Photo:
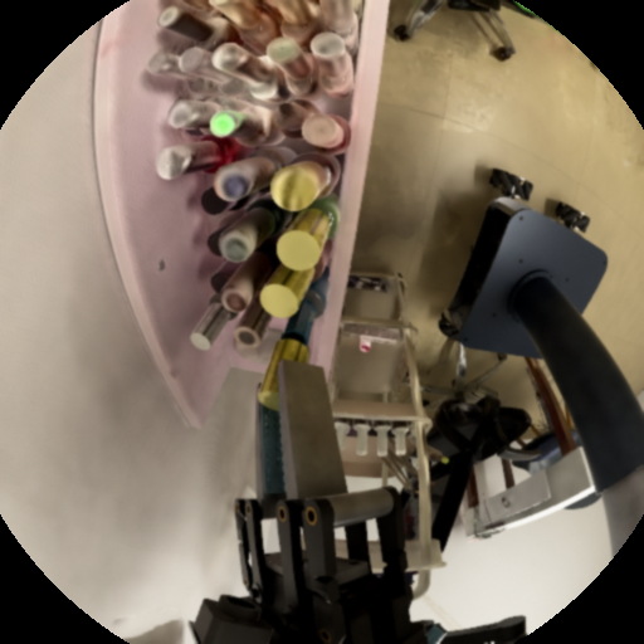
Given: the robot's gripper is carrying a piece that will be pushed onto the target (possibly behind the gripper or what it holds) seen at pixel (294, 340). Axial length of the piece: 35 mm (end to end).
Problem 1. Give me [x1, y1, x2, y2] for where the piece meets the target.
[250, 300, 380, 430]
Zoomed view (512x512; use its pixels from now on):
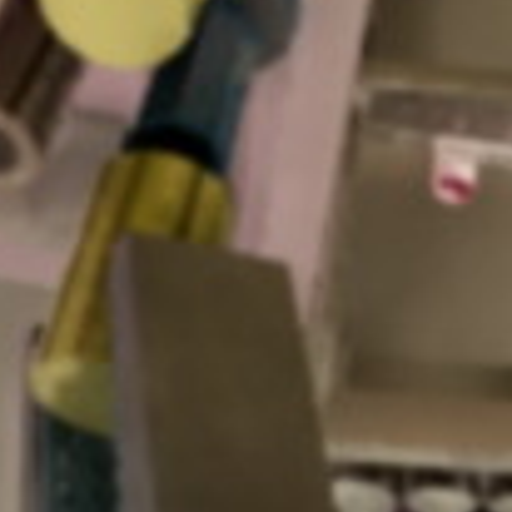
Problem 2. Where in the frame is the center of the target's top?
[173, 157]
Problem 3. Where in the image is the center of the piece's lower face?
[162, 199]
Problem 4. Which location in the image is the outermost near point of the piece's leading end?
[177, 153]
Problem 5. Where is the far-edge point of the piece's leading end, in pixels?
[150, 240]
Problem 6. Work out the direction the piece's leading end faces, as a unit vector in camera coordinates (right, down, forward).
[0.13, -0.66, 0.73]
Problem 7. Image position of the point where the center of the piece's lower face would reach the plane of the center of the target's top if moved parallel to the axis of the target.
[168, 182]
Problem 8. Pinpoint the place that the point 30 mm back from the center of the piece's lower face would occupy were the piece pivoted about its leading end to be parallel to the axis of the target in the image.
[113, 362]
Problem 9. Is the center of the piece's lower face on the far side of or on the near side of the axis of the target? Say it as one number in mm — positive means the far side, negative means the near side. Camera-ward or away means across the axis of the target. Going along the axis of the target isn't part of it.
5
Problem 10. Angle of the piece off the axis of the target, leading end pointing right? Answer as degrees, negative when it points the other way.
-1
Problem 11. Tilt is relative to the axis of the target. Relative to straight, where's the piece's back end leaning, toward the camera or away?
It's leaning away from the camera.
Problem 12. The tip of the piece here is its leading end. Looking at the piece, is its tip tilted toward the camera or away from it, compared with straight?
toward
